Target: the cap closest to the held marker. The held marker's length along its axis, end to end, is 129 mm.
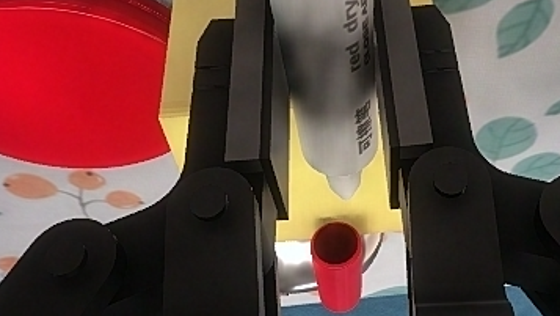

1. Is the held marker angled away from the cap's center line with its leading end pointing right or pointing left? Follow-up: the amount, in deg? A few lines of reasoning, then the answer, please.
Leading end at (346, 195)
50 mm back along its center line: (332, 79)
If it were straight, that would be at (338, 69)
The difference has a component of 7.2 px left
At about 5.06 px/mm, that's 7.2 / 5.06 = 1.4 mm
Its rear end leans asin(1.4 / 50) = 2° that way, so its leading end points right
Final answer: right, 2°
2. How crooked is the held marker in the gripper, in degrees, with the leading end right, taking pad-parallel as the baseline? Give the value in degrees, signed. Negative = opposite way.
0
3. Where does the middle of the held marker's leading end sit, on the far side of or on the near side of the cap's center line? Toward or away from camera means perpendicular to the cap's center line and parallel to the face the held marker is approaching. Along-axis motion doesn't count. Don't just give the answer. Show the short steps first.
Leading end at (346, 195), cap at (335, 243)
Gap along the axis ≈ 34.2 mm
Pushed straight in, it lands at (350, 253)
Its miss has a component of 11.4 px to the near side
Scale that way ≈ 3.11 px/mm
Offset = 11.4 / 3.11 = 3.7 mm
Final answer: near side
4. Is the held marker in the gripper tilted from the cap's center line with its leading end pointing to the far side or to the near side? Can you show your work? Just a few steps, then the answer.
Leading end at (346, 195)
50 mm back along its center line: (332, 79)
If it were straight, that would be at (338, 69)
The difference has a component of 9.2 px to the near side
At about 3.87 px/mm, that's 9.2 / 3.87 = 2.4 mm
Its rear end leans asin(2.4 / 50) = 3° that way, so its leading end points to the far side
Final answer: far side
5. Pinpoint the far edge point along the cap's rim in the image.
(334, 223)
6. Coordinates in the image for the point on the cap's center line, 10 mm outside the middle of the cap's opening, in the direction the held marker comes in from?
(334, 227)
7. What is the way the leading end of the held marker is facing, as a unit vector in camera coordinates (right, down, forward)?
[-0.03, 0.59, 0.81]
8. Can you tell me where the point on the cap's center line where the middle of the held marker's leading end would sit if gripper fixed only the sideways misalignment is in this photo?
(330, 184)
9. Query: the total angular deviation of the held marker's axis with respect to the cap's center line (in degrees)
3°
